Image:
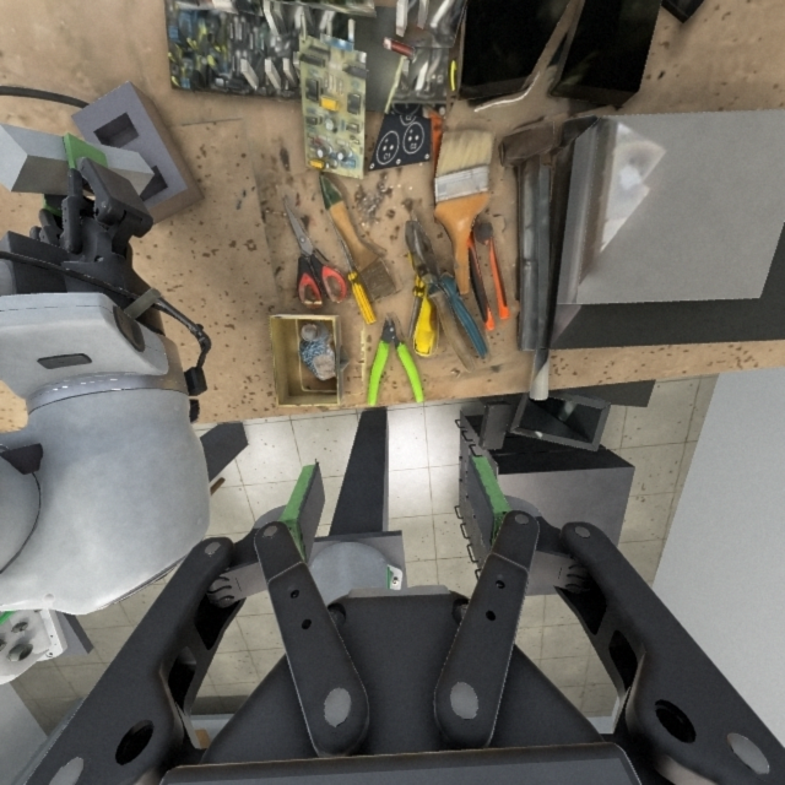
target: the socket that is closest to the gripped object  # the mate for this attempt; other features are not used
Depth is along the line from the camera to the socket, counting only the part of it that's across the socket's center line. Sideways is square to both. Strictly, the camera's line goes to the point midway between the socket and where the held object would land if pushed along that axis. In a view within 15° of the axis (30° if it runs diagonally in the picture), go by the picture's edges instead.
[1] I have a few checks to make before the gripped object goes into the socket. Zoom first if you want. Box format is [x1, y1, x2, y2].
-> [0, 0, 280, 280]
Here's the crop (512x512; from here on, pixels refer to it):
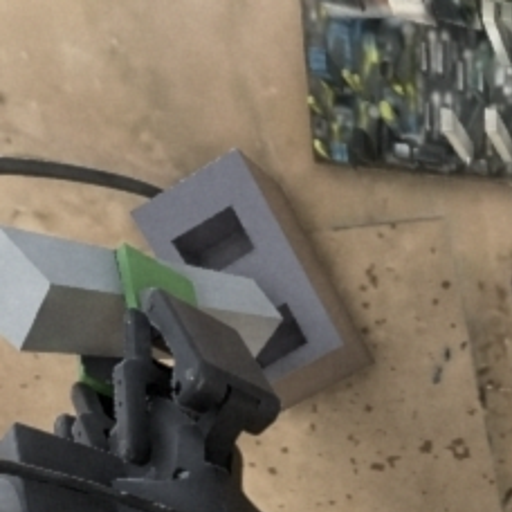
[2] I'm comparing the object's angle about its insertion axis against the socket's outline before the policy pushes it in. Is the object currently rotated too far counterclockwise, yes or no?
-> Yes.
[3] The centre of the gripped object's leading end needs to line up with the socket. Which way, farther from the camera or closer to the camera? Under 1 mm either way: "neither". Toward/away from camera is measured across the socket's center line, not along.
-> closer
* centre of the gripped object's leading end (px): (250, 324)
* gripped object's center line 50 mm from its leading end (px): (161, 312)
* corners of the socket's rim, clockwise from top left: (227, 335), (286, 302), (309, 343), (251, 375)
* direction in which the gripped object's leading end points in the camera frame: [0.13, -0.53, 0.84]
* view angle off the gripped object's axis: 44°
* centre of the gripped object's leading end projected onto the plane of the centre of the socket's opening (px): (266, 332)
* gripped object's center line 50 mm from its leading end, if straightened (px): (162, 280)
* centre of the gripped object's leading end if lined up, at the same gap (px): (253, 331)
